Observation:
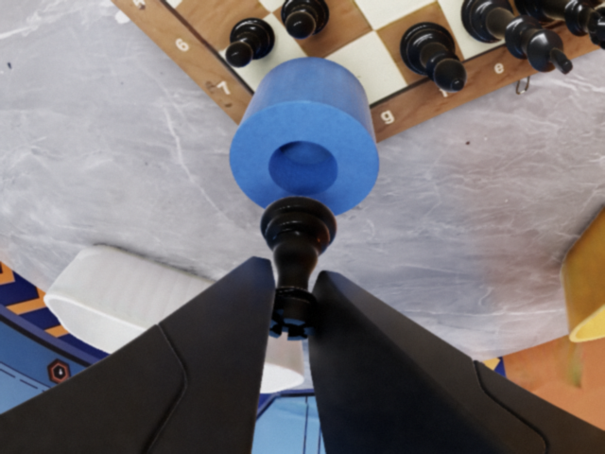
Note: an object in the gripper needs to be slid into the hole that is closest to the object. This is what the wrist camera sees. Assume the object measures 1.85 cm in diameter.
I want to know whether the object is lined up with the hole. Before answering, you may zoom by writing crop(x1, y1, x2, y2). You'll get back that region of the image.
crop(170, 70, 470, 370)
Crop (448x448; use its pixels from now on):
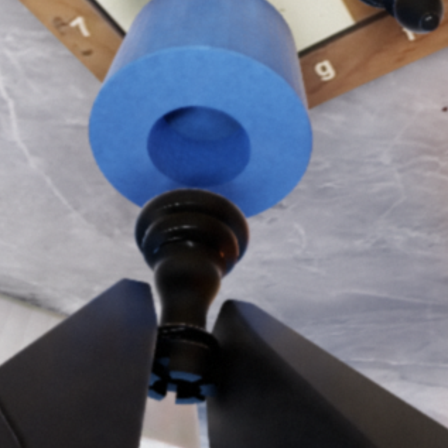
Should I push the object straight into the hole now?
No. Swing the object's tail end 3° farther from the camera, pivoting on its leading end. Shift the object 3.3 mm farther from the camera. Then push it straight in.
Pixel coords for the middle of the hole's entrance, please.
(198, 149)
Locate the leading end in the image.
(192, 227)
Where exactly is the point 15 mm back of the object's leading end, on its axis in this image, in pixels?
(184, 303)
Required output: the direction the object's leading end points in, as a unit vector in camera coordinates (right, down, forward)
[0.07, -0.73, 0.68]
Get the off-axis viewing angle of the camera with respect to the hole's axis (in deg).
39
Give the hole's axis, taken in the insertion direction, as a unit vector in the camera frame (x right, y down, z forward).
[0.08, -0.76, 0.65]
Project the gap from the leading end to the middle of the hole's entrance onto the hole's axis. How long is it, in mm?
24.3 mm
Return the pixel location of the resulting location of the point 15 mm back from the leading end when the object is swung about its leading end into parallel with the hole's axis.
(183, 306)
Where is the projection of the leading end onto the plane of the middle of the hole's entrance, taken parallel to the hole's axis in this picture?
(203, 137)
